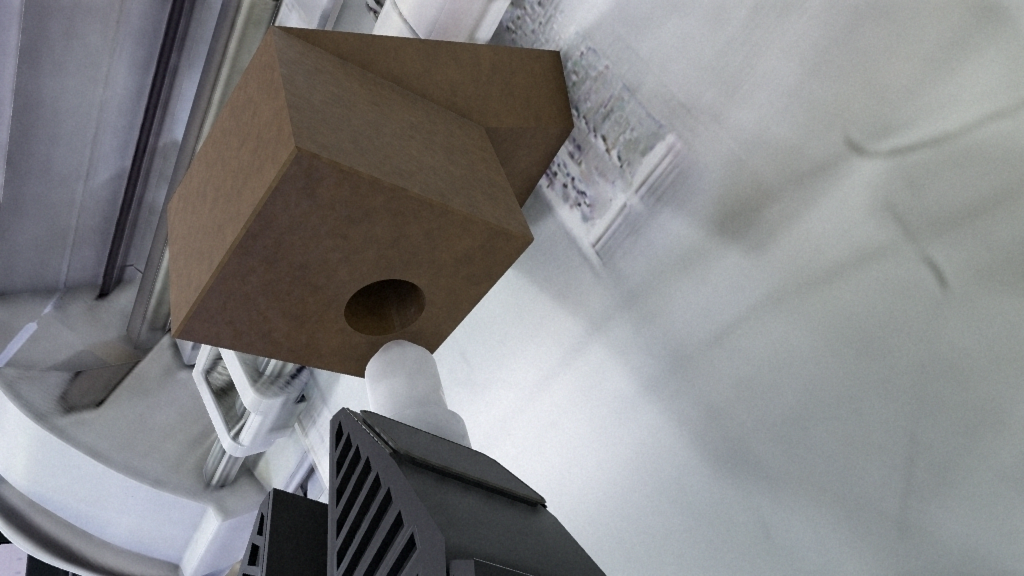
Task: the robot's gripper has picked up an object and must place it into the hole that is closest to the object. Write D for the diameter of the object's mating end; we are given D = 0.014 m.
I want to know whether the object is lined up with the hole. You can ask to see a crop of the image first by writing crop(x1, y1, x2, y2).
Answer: crop(280, 240, 480, 440)
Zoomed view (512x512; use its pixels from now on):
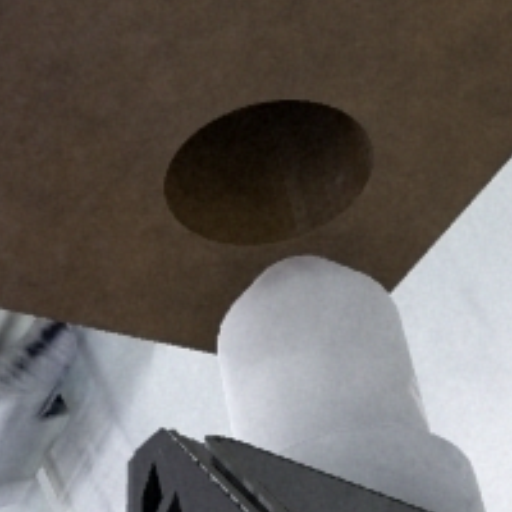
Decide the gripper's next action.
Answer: Shift the object 7 mm nearer to the camera. Then slide it straight in.
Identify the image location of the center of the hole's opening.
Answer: (270, 174)
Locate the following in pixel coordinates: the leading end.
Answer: (297, 280)
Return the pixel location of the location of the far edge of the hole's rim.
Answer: (287, 239)
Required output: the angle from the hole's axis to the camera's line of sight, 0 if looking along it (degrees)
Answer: 48.6°
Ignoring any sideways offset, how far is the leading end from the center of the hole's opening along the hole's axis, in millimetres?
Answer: 5 mm
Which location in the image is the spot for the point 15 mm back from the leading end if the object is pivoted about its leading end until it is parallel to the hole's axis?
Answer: (337, 435)
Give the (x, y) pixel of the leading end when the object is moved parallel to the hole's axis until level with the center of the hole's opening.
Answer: (283, 228)
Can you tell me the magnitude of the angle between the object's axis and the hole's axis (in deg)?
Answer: 2.0°
